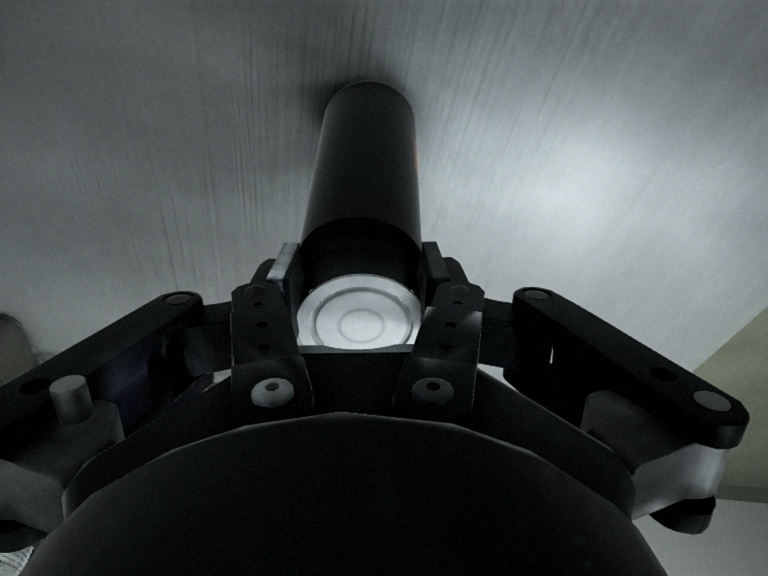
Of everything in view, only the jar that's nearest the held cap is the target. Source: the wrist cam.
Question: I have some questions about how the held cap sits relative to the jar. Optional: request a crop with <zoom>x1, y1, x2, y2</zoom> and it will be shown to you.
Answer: <zoom>240, 160, 460, 380</zoom>
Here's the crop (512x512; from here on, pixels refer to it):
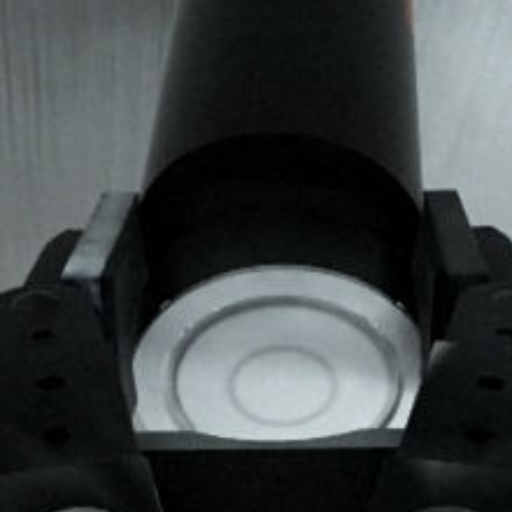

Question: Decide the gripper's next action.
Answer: Tilt the held cap's rear end 3° left and 8° away from the camera, pivoting on its leading end. Move the held cap 1.1 mm left and 10.2 mm towards the camera. Then guide it straight on.
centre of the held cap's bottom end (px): [282, 325]
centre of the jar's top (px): [279, 247]
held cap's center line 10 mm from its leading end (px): [282, 373]
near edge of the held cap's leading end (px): [290, 207]
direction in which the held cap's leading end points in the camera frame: [-0.04, -0.64, 0.77]
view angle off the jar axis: 45°
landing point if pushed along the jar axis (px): [284, 297]
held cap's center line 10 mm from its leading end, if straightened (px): [278, 380]
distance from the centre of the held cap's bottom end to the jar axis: 10.3 mm
